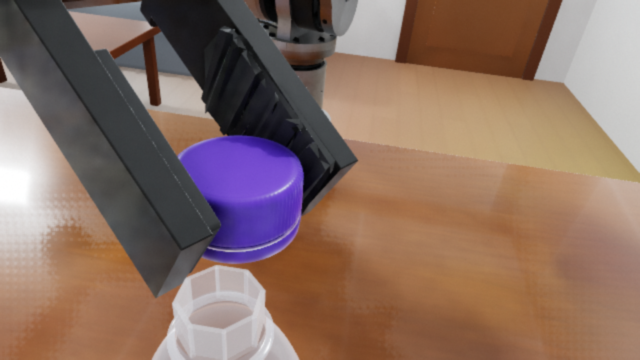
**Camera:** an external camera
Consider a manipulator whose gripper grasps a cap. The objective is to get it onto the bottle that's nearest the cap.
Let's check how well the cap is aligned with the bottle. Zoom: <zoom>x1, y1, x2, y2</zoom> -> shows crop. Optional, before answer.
<zoom>70, 60, 370, 360</zoom>
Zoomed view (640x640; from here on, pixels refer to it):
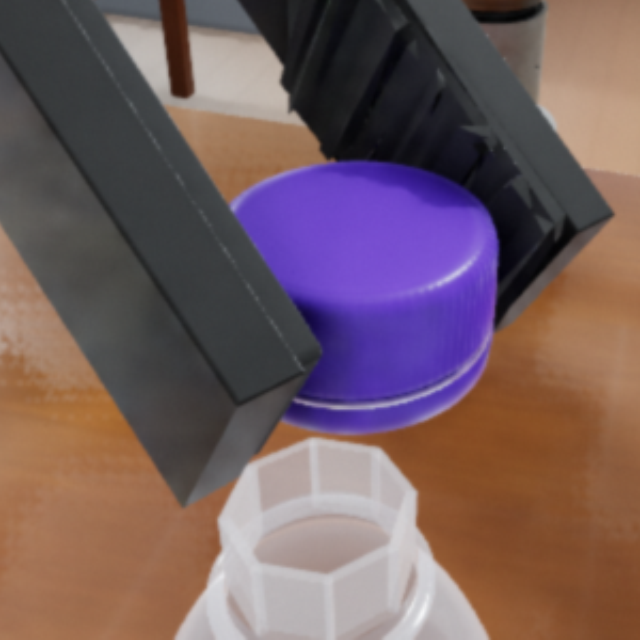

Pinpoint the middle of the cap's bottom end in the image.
(360, 342)

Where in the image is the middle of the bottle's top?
(320, 503)

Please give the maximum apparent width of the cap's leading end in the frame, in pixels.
265

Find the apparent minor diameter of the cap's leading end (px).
166

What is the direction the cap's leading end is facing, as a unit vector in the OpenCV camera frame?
[-0.08, 0.83, 0.56]

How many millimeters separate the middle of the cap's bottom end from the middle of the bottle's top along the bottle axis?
25.9 mm

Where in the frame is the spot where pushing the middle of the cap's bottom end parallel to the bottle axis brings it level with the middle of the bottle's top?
(363, 498)

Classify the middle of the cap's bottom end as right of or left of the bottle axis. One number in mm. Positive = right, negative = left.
5.4

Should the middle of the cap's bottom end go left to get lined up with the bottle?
Yes

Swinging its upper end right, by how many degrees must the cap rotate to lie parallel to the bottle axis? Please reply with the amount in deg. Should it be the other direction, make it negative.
0.6
